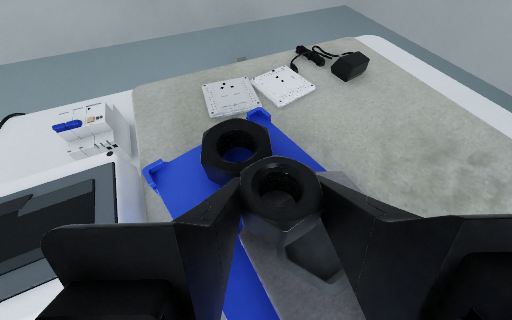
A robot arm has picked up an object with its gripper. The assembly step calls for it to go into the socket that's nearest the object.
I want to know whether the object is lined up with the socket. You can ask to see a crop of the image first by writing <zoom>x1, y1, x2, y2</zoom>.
<zoom>100, 20, 400, 320</zoom>
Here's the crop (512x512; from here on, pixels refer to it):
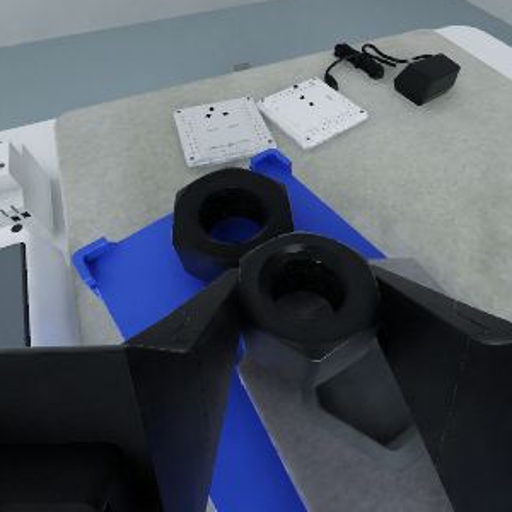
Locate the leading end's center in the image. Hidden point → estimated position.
[301, 322]
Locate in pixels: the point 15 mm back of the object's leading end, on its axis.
[304, 301]
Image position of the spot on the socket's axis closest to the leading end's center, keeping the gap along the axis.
[380, 362]
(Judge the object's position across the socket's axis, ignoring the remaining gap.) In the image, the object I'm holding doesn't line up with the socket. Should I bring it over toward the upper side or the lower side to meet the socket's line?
lower
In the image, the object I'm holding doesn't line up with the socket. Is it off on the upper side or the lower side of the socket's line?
upper
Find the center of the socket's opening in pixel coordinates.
[377, 364]
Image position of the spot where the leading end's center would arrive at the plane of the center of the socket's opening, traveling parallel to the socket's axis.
[300, 326]
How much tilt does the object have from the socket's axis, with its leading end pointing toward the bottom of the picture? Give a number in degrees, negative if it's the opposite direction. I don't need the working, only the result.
9
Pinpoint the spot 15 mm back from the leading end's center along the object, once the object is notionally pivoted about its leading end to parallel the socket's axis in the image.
[306, 308]
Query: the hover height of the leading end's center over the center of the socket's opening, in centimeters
0.36
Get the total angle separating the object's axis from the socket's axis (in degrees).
9
